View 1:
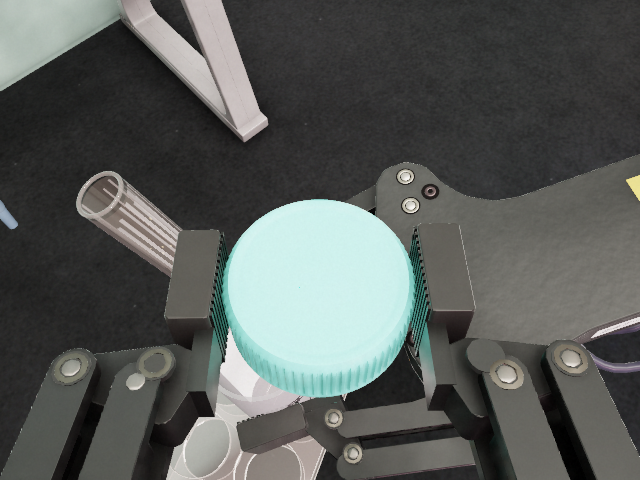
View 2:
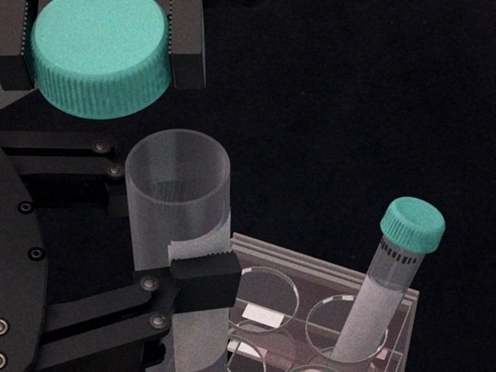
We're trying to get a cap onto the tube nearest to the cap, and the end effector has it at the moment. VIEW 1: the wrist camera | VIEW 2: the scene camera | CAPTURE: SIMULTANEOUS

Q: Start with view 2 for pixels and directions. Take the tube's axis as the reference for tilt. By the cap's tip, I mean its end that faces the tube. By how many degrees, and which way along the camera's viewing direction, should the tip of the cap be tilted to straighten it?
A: 3° toward the camera

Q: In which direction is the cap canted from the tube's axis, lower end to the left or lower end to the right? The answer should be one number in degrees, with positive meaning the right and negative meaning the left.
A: 1

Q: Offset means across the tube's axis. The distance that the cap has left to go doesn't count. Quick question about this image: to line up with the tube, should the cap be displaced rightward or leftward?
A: It should be displaced rightward.

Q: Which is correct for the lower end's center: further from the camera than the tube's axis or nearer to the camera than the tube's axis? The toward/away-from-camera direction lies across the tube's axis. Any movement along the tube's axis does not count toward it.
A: Further

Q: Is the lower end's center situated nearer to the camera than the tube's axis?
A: No
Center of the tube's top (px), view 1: (255, 343)
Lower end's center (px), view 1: (319, 307)
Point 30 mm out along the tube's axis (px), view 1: (236, 303)
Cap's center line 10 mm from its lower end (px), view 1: (318, 285)
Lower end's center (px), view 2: (105, 68)
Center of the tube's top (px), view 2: (177, 165)
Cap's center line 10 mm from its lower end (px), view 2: (101, 39)
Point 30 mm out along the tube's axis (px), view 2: (172, 83)
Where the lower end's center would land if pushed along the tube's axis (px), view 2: (115, 160)
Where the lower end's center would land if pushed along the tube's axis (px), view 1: (322, 350)
